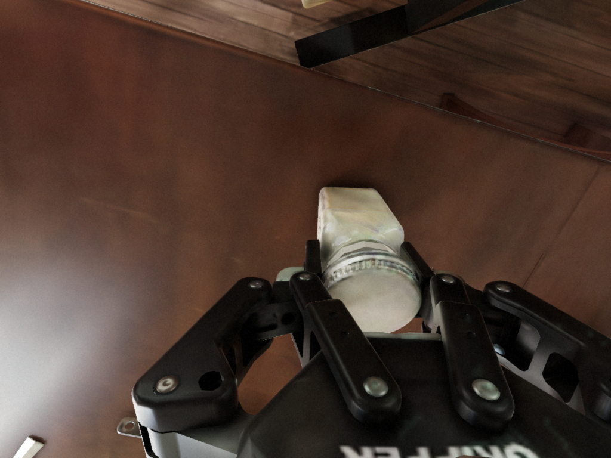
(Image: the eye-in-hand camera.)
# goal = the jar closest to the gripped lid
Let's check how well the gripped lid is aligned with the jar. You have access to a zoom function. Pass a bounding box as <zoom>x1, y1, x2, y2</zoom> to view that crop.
<zoom>290, 210, 430, 350</zoom>
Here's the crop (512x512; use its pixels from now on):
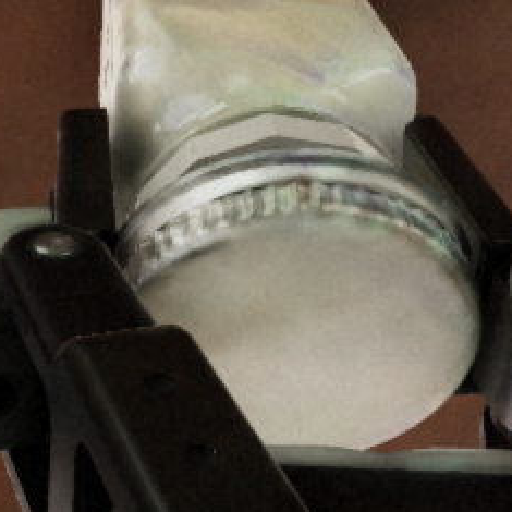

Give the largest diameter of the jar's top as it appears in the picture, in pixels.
305 px

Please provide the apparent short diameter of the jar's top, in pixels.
259 px

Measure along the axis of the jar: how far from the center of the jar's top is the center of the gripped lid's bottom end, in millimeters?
5.7 mm

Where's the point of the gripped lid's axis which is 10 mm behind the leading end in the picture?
[293, 351]

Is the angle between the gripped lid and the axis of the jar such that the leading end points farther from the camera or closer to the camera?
closer

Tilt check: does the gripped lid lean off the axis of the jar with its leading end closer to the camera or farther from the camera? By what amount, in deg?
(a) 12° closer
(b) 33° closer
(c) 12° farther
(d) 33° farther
a

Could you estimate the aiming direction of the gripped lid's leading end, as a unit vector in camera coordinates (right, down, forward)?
[0.02, -0.57, 0.82]

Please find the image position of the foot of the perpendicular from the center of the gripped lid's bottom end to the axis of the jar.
[286, 299]

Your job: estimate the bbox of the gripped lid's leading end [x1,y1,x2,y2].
[99, 144, 470, 408]

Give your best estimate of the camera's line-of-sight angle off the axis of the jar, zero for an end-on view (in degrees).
33°

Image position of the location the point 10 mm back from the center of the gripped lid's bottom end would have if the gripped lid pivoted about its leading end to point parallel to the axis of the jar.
[295, 336]

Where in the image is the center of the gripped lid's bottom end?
[281, 287]

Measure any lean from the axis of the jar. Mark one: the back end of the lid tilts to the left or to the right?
left

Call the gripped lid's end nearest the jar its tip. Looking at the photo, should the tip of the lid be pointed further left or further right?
It should be pointed further left.

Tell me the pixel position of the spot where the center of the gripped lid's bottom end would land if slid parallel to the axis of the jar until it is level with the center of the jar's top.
[274, 262]

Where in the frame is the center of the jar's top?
[279, 274]

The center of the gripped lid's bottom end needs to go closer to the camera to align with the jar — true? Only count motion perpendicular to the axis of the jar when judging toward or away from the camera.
no

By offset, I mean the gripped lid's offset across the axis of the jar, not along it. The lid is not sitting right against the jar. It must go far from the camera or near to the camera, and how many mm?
Far from the camera, by 1.8 mm.

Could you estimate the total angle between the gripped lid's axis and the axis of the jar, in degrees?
13°
